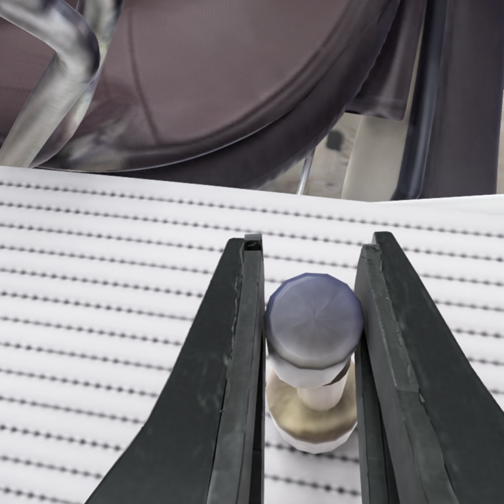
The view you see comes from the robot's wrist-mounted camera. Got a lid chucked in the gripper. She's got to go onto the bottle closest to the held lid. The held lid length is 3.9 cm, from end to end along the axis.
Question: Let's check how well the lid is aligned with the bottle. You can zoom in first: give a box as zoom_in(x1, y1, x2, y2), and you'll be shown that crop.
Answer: zoom_in(190, 220, 360, 390)
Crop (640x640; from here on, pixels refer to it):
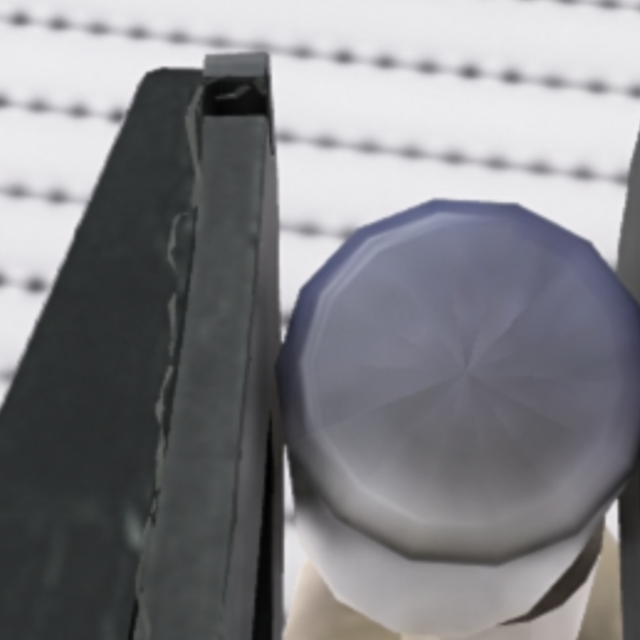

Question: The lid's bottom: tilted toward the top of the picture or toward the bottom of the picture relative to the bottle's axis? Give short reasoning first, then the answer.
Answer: Bottom at (438,491)
30 mm back along its center line: (457,407)
If it were straight, that would be at (429,309)
The difference has a component of 97.3 px toward the bottom of the picture
At about 23.84 px/mm, that's 97.3 / 23.84 = 4.1 mm
Its top leans asin(4.1 / 30) = 8° that way, so its bottom points toward the top of the picture
Answer: Up

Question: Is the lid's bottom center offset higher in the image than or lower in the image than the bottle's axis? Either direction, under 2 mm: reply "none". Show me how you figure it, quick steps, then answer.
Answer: Bottom at (438,491), bottle at (494,514)
Gap along the axis ≈ 2.0 mm
Pushed straight on, it lands at (438,500)
Its miss has a component of 15.4 px toward the top of the picture
Scale that way ≈ 18.23 px/mm
Offset = 15.4 / 18.23 = 0.8 mm
Answer: none

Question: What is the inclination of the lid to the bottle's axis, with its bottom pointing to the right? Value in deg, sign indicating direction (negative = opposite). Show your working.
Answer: Bottom at (438,491)
30 mm back along its center line: (457,407)
If it were straight, that would be at (429,309)
The difference has a component of 24.0 px to the right
At about 24.95 px/mm, that's 24.0 / 24.95 = 1.0 mm
Its top leans asin(1.0 / 30) = 2° that way, so its bottom points to the left
Answer: -2
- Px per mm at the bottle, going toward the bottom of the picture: 18.3
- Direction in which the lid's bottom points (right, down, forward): [0.07, 0.28, 0.96]
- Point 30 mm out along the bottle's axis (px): (503,342)
